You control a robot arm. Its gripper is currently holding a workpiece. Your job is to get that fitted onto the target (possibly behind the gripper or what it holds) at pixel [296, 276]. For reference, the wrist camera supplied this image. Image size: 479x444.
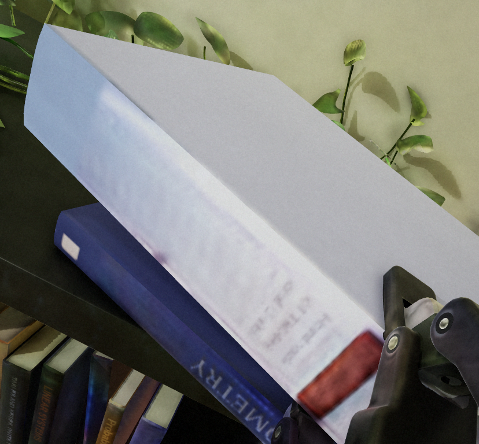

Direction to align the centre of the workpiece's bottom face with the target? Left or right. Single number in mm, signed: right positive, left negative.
+20.5
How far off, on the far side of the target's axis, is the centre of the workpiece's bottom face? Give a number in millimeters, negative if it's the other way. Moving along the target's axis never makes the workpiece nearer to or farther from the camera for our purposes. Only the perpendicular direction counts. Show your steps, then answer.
Leading end at (291, 229), target at (296, 276)
Gap along the axis ≈ 46.8 mm
Pushed straight on, it lands at (263, 278)
Its miss has a component of 19.9 px towards the camera
Scale that way ≈ 0.8 px/mm
Offset = 19.9 / 0.8 = 24.9 mm
Final answer: -24.9
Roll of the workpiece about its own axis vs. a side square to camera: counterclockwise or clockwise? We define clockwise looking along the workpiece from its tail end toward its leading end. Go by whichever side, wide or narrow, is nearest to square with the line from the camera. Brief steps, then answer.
Across its leading end, its midline runs from (172, 123) to (436, 358)
Square to the camera, that would run from (146, 126) to (436, 333)
So it's rolled about 13° clockwise
Final answer: Clockwise
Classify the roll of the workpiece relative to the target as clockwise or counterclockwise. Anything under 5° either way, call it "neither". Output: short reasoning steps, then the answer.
Across its leading end, its midline runs from (172, 123) to (436, 358)
Matched to the target, that would run from (171, 123) to (436, 357)
So it's rolled about 1° clockwise
Final answer: neither
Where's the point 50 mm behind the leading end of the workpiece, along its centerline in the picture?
(334, 169)
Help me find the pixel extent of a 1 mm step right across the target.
1.3
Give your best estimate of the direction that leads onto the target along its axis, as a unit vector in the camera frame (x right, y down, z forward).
[-0.44, 0.77, 0.46]
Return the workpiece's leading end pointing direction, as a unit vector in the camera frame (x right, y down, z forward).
[-0.52, 0.72, 0.46]
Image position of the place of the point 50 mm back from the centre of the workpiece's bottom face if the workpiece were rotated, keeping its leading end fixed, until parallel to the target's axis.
(328, 166)
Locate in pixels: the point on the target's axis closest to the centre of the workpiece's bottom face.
(325, 230)
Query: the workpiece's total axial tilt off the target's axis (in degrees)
5°
